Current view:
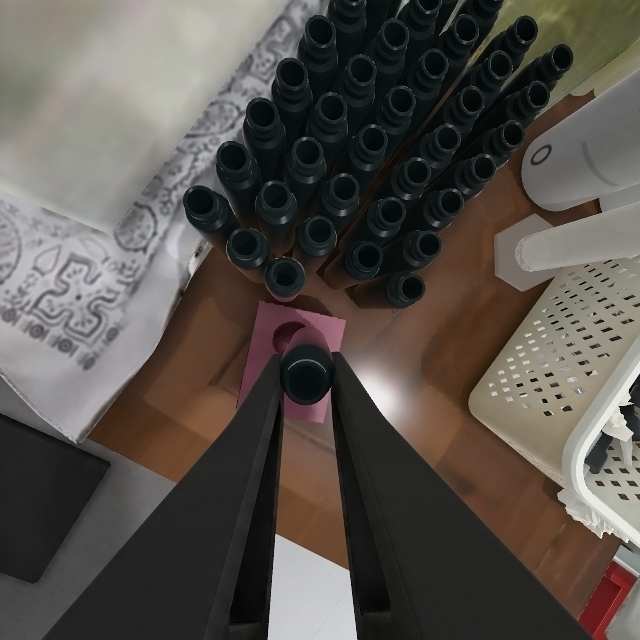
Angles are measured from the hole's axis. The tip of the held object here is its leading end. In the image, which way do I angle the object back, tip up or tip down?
Tip down
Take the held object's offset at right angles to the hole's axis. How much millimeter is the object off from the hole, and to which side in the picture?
8.3 mm to the right
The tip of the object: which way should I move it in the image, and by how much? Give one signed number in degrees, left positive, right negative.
6.2°
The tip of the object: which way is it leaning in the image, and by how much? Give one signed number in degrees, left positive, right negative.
-6.2°
